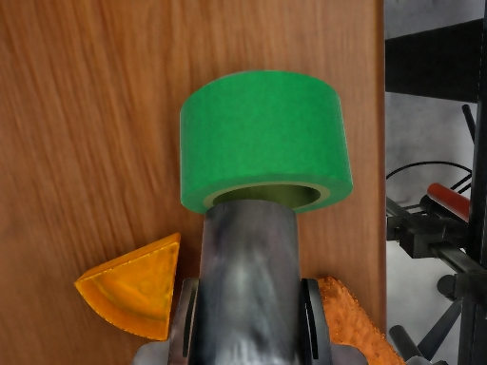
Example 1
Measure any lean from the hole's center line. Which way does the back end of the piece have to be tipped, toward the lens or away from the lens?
Away from the lens
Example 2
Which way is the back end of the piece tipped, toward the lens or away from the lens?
Toward the lens
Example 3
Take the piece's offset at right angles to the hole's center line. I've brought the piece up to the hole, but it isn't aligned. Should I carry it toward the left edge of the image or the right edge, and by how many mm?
The right edge, 7.5 mm
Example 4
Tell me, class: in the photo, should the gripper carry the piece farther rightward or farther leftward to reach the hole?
It should carry it farther rightward.
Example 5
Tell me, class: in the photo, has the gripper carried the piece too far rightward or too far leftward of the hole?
It has carried it too far leftward.
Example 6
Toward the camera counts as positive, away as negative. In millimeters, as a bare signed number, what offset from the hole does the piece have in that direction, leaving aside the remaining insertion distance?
-11.0
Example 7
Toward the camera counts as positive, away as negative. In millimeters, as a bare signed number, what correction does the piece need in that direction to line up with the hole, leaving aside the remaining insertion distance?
11.0
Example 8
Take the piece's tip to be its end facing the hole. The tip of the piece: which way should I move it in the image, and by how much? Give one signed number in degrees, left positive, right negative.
4°
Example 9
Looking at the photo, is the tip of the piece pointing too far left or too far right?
It's pointing too far right.
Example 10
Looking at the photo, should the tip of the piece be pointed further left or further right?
It should be pointed further left.
